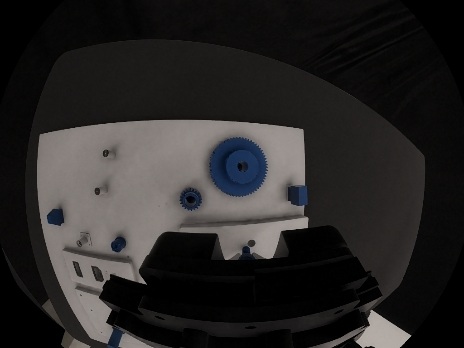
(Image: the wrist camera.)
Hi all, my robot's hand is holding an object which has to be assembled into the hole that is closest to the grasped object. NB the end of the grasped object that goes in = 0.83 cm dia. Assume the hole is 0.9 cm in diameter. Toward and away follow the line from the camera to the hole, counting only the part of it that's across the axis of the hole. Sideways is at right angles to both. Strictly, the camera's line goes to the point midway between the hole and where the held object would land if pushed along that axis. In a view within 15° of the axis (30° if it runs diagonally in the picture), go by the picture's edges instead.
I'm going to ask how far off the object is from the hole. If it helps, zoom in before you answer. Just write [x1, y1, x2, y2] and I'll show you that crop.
[200, 180, 300, 280]
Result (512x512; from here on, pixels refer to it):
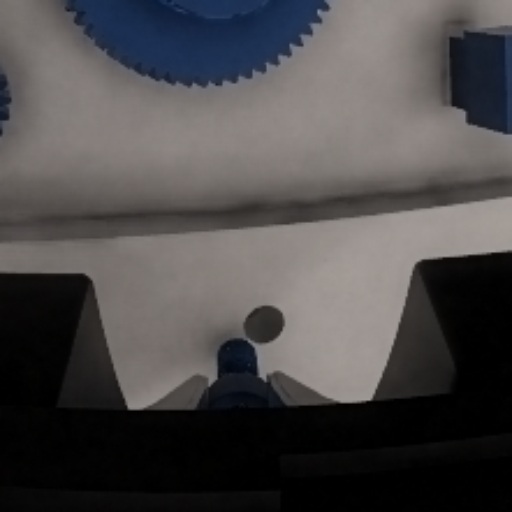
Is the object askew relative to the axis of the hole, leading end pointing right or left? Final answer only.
Right
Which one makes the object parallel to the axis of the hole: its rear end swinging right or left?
Right
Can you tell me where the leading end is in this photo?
(236, 354)
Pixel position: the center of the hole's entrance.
(264, 325)
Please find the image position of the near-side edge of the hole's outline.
(253, 310)
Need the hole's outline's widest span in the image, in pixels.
42
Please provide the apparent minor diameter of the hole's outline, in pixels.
35
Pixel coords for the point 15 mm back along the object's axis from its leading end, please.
(238, 387)
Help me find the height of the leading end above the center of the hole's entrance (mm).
3
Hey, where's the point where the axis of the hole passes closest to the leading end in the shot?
(269, 331)
